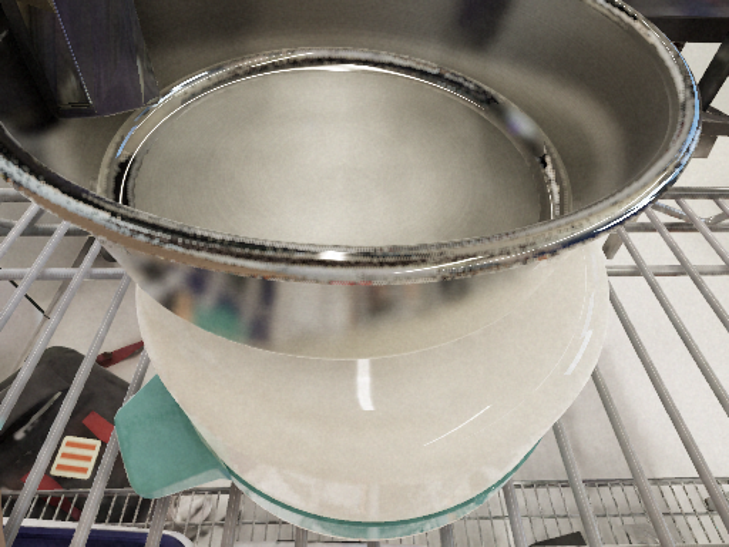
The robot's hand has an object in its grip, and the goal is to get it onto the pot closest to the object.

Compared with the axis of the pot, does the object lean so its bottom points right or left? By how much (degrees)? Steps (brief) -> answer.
Bottom at (343, 169)
20 mm back along its center line: (346, 71)
If it were straight, that would be at (340, 69)
The difference has a component of 5.7 px right
At about 5.97 px/mm, that's 5.7 / 5.97 = 1.0 mm
Its back end leans asin(1.0 / 20) = 3° that way, so its bottom points left
Final answer: left, 3°

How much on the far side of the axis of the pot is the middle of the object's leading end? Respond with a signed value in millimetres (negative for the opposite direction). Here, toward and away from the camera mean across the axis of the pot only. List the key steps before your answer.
Bottom at (343, 169), pot at (374, 220)
Gap along the axis ≈ 19.9 mm
Pushed straight on, it lands at (345, 238)
Its miss has a component of 18.3 px towards the camera
Scale that way ≈ 2.81 px/mm
Offset = 18.3 / 2.81 = 6.5 mm
Final answer: -6.5

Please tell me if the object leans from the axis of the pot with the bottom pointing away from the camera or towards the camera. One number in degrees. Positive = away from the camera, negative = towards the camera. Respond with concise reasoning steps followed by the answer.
If it were straight, the object would be seen about 54° from end-on
It's seen about 52° from end-on
Its back end leans 54 - 52 = 2° towards the camera, so its bottom points away from the camera
Final answer: 2
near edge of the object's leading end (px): (333, 363)
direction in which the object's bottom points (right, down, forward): [-0.06, 0.61, 0.79]
